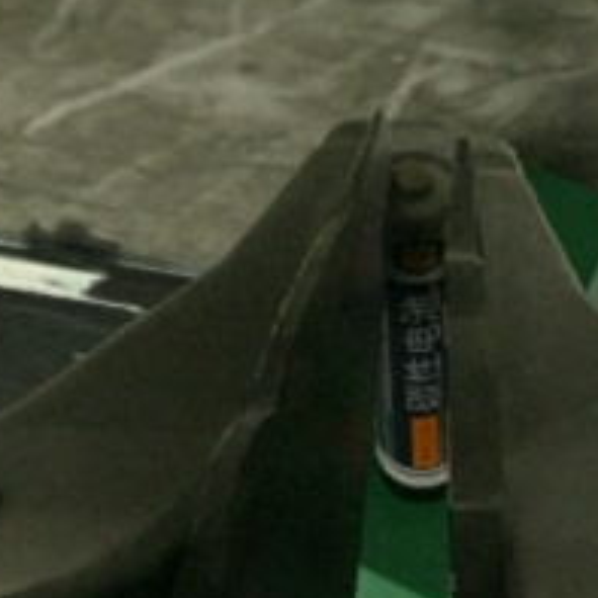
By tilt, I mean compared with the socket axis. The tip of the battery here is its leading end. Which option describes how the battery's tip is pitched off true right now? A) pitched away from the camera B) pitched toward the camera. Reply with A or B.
B
